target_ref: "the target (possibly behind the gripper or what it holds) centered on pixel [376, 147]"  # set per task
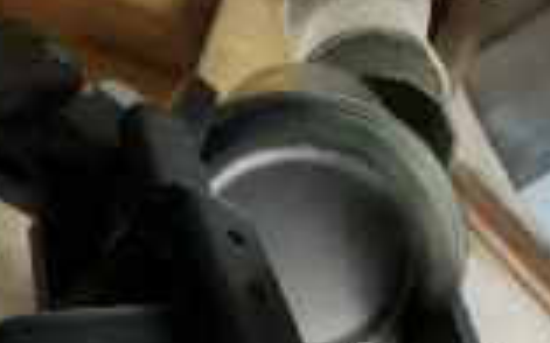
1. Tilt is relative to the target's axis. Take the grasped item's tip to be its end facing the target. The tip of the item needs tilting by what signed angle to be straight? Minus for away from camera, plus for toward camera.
+3.8°
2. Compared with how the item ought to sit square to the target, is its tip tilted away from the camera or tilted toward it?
Away from the camera
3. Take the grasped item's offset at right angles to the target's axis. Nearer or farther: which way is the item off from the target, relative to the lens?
Nearer
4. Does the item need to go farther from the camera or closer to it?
Farther from the camera, by 2 mm.
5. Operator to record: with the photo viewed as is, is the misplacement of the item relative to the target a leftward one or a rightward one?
Leftward
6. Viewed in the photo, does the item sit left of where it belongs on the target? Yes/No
Yes
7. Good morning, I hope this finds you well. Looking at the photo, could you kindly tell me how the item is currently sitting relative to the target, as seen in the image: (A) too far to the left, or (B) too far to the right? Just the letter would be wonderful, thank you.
A
